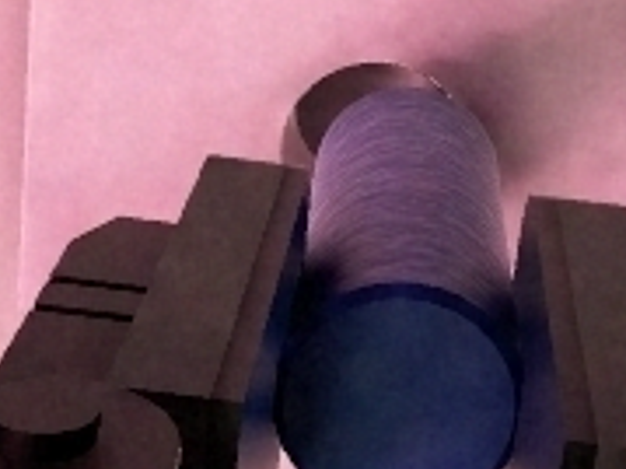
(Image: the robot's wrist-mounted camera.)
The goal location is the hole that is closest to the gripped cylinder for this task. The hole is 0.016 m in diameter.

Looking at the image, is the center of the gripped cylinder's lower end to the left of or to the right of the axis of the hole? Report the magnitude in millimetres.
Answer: Right, 2.7 mm
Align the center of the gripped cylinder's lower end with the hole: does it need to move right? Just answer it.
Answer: No
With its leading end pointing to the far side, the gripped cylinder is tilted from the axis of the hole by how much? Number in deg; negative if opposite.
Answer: 2
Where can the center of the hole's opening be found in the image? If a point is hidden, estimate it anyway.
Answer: (376, 153)
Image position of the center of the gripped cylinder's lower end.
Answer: (406, 172)
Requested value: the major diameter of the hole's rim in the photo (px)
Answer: 187 px
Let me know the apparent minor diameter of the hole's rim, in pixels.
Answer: 176 px
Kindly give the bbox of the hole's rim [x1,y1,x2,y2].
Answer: [282, 64, 469, 240]
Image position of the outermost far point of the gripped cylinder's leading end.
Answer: (400, 258)
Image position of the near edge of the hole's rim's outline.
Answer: (382, 63)
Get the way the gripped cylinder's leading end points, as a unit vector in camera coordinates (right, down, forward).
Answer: [-0.02, -0.29, 0.96]
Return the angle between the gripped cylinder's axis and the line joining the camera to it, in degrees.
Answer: 17°
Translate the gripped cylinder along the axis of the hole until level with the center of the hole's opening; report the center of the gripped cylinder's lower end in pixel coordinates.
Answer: (407, 159)
